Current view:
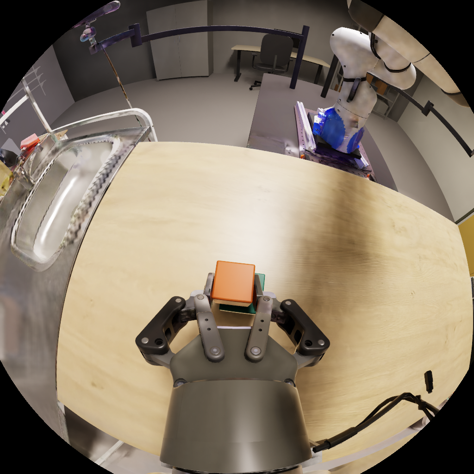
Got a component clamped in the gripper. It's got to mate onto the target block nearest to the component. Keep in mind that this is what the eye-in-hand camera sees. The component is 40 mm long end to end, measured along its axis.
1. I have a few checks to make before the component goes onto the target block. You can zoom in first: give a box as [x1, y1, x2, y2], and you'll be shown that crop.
[180, 250, 280, 350]
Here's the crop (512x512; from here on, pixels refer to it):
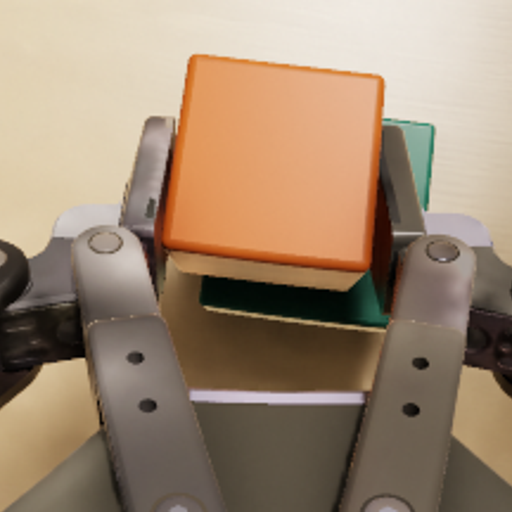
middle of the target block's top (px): (321, 213)
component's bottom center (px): (272, 199)
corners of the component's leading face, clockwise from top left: (199, 108), (365, 128), (349, 292), (175, 271)
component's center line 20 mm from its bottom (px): (274, 181)
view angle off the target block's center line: 9 deg
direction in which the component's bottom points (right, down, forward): [-0.04, 0.46, 0.89]
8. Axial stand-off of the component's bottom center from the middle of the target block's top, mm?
Unclear when looking along the axis: probably 0 to 14 mm. A side view would help.
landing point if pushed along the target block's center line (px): (272, 201)
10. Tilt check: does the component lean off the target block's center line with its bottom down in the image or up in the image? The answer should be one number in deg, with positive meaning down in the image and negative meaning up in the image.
+3
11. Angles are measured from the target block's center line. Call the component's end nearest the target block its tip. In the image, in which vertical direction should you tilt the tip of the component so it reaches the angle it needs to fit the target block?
Up
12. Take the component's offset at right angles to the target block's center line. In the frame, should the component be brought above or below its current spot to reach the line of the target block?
Below
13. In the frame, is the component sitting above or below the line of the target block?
Above
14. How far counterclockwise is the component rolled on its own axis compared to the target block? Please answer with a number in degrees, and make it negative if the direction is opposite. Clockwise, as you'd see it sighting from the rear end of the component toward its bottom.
+1
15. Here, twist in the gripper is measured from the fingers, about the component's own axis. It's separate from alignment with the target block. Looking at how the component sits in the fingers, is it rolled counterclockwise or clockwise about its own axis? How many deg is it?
5 deg clockwise
